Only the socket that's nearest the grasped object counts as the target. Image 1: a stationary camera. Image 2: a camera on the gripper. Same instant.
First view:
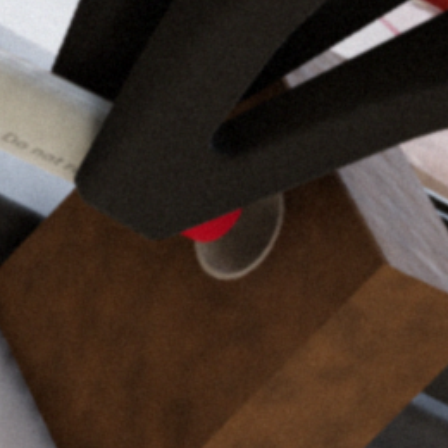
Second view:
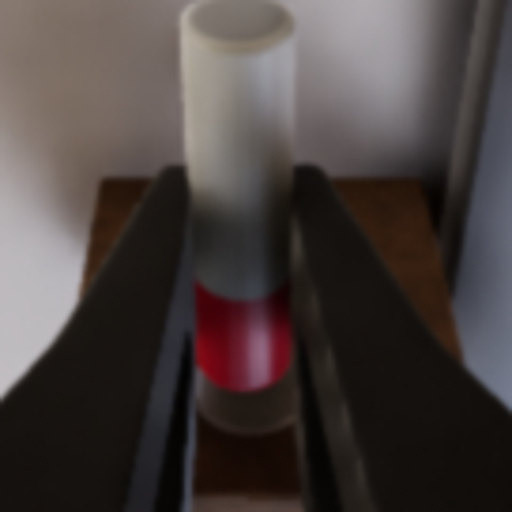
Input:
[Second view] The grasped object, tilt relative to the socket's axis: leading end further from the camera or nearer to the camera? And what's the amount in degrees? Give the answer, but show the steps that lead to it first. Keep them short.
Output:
If it were straight, the grasped object would be seen about 41° from end-on
It's seen about 41° from end-on
Its tail end leans 41 - 41 = 0°
=> 0°
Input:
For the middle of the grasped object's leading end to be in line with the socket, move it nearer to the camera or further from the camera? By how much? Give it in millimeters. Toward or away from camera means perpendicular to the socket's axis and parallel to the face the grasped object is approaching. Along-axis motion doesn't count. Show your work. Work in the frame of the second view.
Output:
The second view: leading end at (243, 362), socket at (250, 381)
The first view: leading end at (222, 204), socket at (238, 222)
Let g be the gap along the axis, d the offset away from the second view's camera, and s the offset to the right in the second view
s ≈ -0.7 mm
In the second view it looks 1.9 mm out along the axis: 0.65 g + 0.76 d = 1.9
In the first view it looks -1.1 mm across the axis (down is positive): 0.89 d - 0.45 s = -1.1
Solving: g = 4.8 mm, d = -1.6 mm
=> 1.6 mm further
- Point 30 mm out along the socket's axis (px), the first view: (61, 140)
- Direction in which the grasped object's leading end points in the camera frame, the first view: [0.65, 0.30, 0.69]
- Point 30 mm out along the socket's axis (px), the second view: (248, 171)
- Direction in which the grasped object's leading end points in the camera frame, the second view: [0.03, 0.87, 0.49]
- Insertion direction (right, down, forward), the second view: [0.03, 0.88, 0.48]
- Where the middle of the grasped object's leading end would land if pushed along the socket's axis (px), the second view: (244, 392)
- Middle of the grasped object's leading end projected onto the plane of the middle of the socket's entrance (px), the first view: (249, 217)
